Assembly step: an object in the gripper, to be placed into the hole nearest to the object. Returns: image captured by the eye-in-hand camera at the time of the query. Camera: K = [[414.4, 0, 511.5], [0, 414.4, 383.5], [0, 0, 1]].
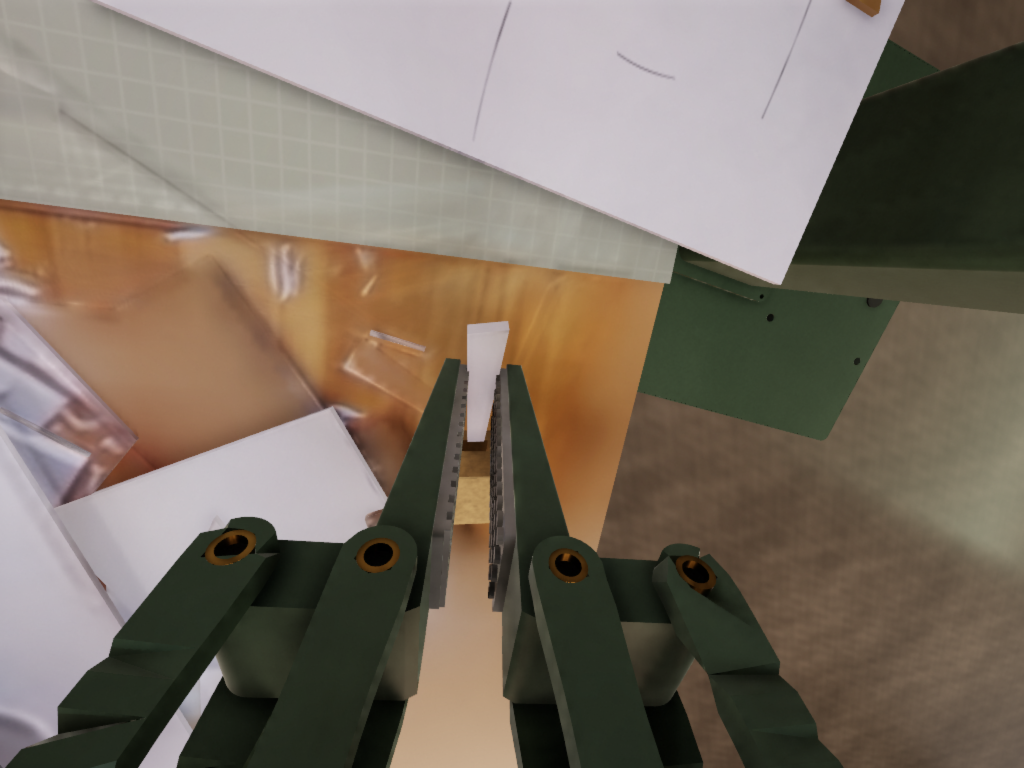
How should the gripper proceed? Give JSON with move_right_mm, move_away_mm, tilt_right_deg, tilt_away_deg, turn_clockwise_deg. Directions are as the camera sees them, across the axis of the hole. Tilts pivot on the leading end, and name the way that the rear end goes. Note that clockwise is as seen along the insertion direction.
{"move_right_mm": 0.1, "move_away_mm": 0.3, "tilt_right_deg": 0, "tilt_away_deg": 11, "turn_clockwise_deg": -2}
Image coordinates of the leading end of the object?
[475, 437]
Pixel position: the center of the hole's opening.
[474, 445]
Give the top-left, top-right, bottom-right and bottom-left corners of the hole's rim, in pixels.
[461, 440], [487, 440], [489, 451], [461, 451]
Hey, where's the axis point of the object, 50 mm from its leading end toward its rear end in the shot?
[485, 341]
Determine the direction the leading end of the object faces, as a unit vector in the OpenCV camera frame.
[-0.12, 0.66, 0.74]
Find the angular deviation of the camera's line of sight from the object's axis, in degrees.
34 deg
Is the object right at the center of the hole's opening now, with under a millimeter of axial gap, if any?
no
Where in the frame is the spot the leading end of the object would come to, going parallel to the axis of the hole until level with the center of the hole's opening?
[474, 446]
